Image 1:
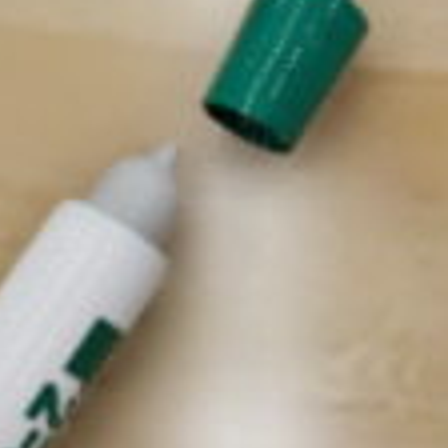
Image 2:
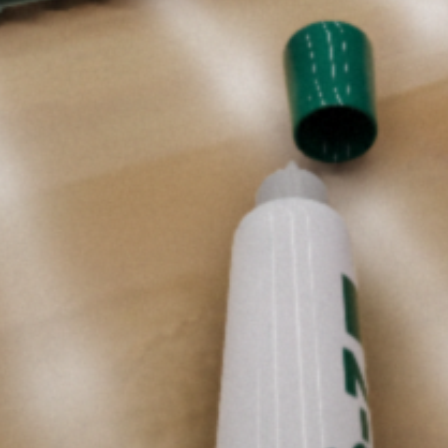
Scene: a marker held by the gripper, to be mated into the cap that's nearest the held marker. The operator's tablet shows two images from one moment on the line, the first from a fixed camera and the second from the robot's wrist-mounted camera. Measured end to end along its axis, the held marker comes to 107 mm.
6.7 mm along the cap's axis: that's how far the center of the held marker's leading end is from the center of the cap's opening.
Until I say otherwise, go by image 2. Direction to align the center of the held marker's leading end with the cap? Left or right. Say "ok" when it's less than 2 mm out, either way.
right
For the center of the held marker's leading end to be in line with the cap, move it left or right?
right
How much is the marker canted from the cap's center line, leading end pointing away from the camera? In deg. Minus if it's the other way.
4
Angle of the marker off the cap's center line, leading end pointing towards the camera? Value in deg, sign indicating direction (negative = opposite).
-4
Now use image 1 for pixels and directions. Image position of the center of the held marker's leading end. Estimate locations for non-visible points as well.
(175,144)
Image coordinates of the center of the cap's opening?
(246,128)
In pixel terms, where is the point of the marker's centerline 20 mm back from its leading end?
(98,259)
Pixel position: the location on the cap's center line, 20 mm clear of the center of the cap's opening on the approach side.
(175,249)
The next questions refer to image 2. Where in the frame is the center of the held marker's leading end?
(292,163)
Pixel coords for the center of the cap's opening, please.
(335,135)
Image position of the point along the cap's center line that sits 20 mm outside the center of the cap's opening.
(344,227)
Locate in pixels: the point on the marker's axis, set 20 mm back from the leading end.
(293,259)
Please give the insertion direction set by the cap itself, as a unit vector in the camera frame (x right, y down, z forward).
[-0.04, -0.70, 0.71]
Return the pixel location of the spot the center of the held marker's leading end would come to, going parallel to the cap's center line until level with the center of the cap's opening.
(291,135)
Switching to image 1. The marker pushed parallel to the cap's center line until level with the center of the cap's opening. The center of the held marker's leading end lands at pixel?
(199,105)
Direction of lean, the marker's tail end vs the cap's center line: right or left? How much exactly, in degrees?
2 deg left
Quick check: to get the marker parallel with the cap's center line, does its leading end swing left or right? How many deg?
2 deg left
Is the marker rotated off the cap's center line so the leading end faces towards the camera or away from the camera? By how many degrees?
4 deg away
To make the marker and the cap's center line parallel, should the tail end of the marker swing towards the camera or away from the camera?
away
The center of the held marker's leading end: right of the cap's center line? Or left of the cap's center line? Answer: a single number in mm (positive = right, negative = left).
-8
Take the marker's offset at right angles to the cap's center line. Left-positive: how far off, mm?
8 mm
